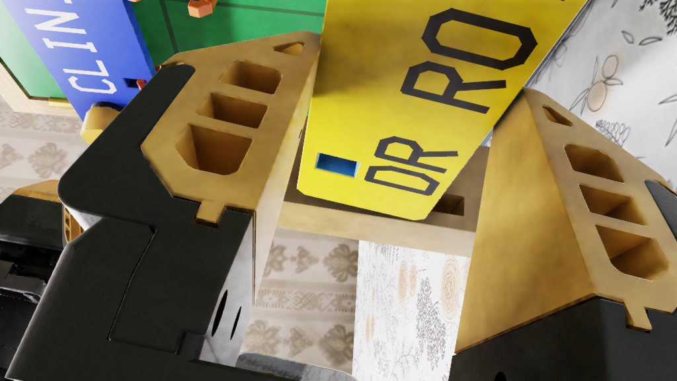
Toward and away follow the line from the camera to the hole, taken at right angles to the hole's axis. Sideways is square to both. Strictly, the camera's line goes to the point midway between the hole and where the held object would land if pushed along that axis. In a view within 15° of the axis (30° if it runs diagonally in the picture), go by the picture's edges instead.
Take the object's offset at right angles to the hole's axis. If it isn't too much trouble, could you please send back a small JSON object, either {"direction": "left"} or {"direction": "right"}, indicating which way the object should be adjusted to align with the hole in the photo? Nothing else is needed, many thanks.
{"direction": "right"}
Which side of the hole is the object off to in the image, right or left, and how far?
Left, 13.4 mm
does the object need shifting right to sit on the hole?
yes
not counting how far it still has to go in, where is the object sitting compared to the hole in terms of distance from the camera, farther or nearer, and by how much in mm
nearer, 12.3 mm
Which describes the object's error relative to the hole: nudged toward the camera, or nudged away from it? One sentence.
It's nudged toward the camera.
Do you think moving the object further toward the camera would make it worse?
Yes
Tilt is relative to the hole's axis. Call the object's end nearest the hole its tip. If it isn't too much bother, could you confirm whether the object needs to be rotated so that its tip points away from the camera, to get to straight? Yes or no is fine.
Yes
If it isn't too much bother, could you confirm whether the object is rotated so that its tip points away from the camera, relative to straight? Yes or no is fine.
No
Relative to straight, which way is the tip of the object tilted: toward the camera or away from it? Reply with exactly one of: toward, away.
toward
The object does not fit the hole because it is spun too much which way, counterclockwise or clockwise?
clockwise
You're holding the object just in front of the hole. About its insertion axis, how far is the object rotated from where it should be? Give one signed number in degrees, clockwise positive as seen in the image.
+4°
